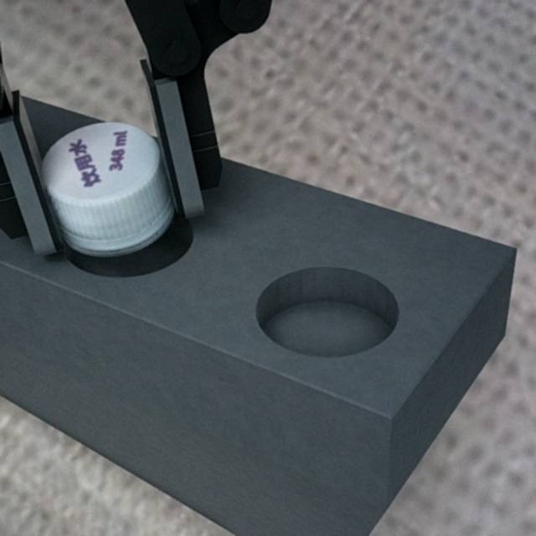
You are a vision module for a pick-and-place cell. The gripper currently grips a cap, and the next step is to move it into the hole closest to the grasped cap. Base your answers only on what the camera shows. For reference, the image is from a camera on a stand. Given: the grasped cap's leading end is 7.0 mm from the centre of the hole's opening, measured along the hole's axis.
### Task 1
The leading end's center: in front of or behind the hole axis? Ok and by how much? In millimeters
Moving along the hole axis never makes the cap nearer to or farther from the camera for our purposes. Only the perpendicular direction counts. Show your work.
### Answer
Leading end at x=116, y=213, hole at x=128, y=237
Gap along the axis ≈ 7.0 mm
Pushed straight in, it lands at x=119, y=235
Its miss has a component of 3.5 px away from the viewer
Scale that way ≈ 2.16 px/mm
Offset = 3.5 / 2.16 = 1.6 mm
Final answer: Behind, 1.6 mm

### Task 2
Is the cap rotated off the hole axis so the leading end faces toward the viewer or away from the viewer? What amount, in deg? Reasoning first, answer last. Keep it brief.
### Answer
If it were straight, the cap would be seen about 57° from end-on
It's seen about 47° from end-on
Its tail end leans 57 - 47 = 10° toward the viewer, so its leading end points away from the viewer
Final answer: Away, 10°

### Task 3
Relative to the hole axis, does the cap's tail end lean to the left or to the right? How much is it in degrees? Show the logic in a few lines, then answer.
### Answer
Leading end at x=116, y=213
10 mm back along its center line: x=108, y=185
If it were straight, that would be at x=112, y=180
The difference has a component of 4.4 px to the left
At about 3.96 px/mm, that's 4.4 / 3.96 = 1.1 mm
Its tail end leans asin(1.1 / 10) = 6° that way, so its leading end points to the right
Final answer: Left, 6°

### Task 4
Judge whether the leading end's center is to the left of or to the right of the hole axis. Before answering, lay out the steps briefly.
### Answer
Leading end at x=116, y=213, hole at x=128, y=237
Gap along the axis ≈ 7.0 mm
Pushed straight in, it lands at x=119, y=235
Its miss has a component of 8.3 px to the left
Scale that way ≈ 3.81 px/mm
Offset = 8.3 / 3.81 = 2.2 mm
Final answer: Left

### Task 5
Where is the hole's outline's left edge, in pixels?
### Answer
x=61, y=245

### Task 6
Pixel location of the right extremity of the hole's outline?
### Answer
x=193, y=230

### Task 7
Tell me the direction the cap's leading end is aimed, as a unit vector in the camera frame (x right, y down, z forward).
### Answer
[0.10, 0.67, 0.74]
